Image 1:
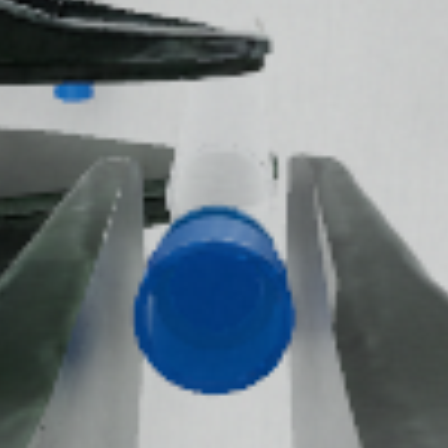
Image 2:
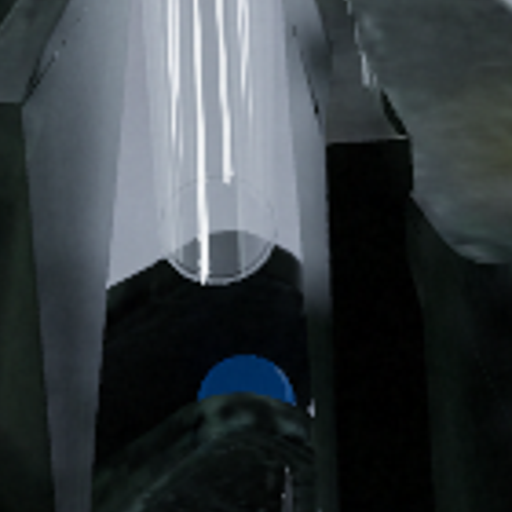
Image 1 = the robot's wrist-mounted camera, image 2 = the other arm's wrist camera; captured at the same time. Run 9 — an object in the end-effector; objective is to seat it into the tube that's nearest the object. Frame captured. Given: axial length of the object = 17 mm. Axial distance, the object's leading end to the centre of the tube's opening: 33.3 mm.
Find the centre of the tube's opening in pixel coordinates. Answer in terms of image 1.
[221, 196]

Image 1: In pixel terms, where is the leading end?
[217, 259]

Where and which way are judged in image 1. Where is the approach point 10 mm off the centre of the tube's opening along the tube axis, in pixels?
[219, 219]

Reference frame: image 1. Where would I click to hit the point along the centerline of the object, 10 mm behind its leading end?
[215, 293]

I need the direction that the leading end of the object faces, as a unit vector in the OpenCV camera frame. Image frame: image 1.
[0.01, -0.17, 0.98]

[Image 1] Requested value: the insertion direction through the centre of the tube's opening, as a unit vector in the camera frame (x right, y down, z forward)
[0.01, -0.17, 0.98]

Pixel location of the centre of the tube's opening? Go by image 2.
[217, 228]

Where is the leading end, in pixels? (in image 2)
[245, 395]

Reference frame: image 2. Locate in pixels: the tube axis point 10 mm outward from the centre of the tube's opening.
[219, 283]

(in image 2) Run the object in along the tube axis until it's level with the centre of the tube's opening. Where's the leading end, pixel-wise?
[241, 226]

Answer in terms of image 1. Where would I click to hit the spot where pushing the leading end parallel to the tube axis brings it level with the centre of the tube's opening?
[221, 175]
